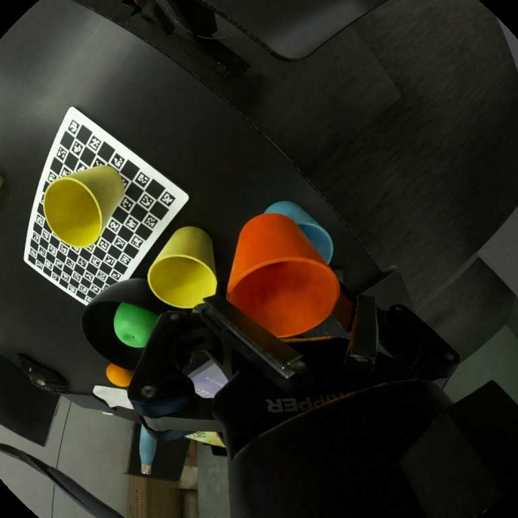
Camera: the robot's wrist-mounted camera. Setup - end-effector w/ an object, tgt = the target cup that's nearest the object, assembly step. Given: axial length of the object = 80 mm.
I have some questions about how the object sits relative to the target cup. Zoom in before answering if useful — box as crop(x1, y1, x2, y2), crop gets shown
crop(140, 130, 340, 330)
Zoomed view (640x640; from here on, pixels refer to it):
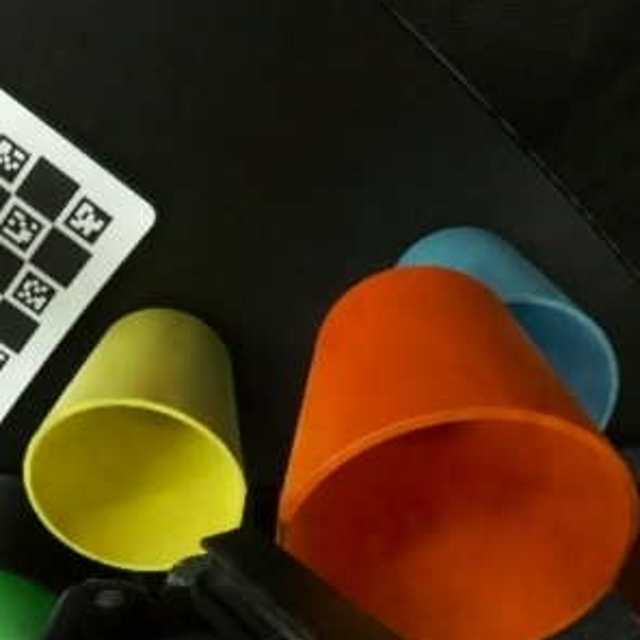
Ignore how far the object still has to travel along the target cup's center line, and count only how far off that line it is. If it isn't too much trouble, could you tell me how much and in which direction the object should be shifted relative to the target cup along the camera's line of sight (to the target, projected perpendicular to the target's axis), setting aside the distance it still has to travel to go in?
32.4 mm away from the camera
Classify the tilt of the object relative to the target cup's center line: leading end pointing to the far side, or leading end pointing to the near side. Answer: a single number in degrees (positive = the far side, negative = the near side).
0
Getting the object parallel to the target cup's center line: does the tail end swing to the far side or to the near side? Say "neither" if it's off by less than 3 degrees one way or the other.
neither
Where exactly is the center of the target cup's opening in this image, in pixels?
(504, 404)
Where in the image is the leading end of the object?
(416, 352)
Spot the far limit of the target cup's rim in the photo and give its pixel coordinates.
(527, 483)
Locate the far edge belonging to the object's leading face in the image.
(443, 425)
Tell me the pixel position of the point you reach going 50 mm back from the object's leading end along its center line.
(440, 465)
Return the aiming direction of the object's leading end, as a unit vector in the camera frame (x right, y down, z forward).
[-0.08, -0.60, 0.80]
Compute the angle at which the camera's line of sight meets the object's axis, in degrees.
33 degrees
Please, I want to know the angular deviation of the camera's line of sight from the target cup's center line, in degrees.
38 degrees
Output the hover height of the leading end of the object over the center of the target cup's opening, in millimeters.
5.2 mm
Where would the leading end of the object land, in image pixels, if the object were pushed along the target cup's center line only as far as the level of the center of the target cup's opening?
(413, 343)
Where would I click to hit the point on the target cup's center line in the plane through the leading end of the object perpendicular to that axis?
(508, 413)
